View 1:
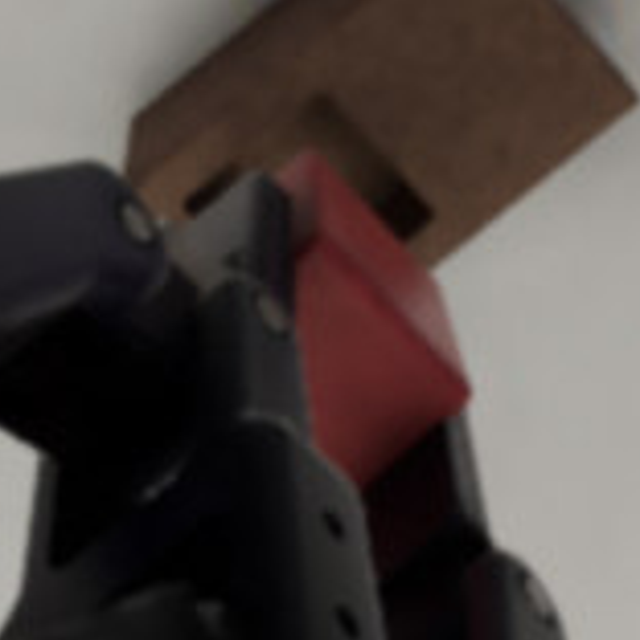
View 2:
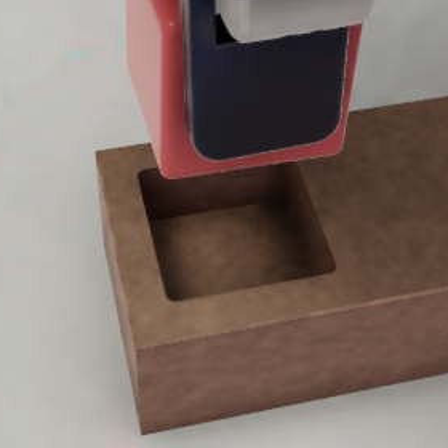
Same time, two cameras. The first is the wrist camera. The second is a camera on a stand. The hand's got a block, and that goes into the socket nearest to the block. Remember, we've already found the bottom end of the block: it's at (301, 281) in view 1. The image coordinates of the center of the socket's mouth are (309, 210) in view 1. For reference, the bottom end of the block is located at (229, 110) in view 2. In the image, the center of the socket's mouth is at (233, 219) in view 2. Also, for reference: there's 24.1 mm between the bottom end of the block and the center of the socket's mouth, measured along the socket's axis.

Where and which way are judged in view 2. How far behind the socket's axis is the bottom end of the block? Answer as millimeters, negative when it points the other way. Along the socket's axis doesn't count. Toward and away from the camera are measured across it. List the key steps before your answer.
View 2: leading end at (229, 110), socket at (233, 219)
View 1: leading end at (301, 281), socket at (309, 210)
Let g be the gap along the axis, d the offset away from view 2's camera, and s the offset to the right in view 2
s ≈ -1.5 mm
In view 2 it looks 17.6 mm out along the axis: 0.62 g + 0.78 d + 0.01 s = 17.6
In view 1 it looks 9.4 mm out along the axis: 0.49 g - 0.83 d - 0.26 s = 9.4
Solving: g = 24.1 mm, d = 3.4 mm
So: 3.4
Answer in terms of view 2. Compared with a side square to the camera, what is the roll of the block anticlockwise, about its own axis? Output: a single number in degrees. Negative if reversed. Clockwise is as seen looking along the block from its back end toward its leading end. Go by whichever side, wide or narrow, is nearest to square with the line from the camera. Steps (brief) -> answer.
Across its leading end, its midline runs from (142, 122) to (313, 99)
Square to the camera, that would run from (141, 104) to (318, 116)
So it's rolled about 18° anticlockwise
So: 18
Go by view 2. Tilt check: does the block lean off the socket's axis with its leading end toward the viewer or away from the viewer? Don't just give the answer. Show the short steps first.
If it were straight, the block would be seen about 45° from end-on
It's seen about 50° from end-on
Its back end leans 50 - 45 = 5° away from the viewer, so its leading end points toward the viewer
So: Toward
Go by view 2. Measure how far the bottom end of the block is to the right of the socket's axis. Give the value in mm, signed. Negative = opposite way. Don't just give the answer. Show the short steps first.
Leading end at (229, 110), socket at (233, 219)
Gap along the axis ≈ 24.1 mm
Pushed straight in, it lands at (225, 204)
Its miss has a component of 8.4 px to the left
Scale that way ≈ 5.56 px/mm
Offset = 8.4 / 5.56 = 1.5 mm
So: -1.5
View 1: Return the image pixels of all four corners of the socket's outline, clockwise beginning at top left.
(178, 204), (321, 87), (438, 216), (298, 329)
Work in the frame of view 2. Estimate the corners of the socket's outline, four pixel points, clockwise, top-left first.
(136, 170), (290, 146), (339, 271), (167, 303)
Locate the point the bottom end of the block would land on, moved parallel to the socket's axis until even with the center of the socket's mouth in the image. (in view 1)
(292, 197)
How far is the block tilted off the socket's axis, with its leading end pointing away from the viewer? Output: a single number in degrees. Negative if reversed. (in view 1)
5
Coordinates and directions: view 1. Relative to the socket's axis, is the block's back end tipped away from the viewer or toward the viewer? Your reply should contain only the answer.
Toward
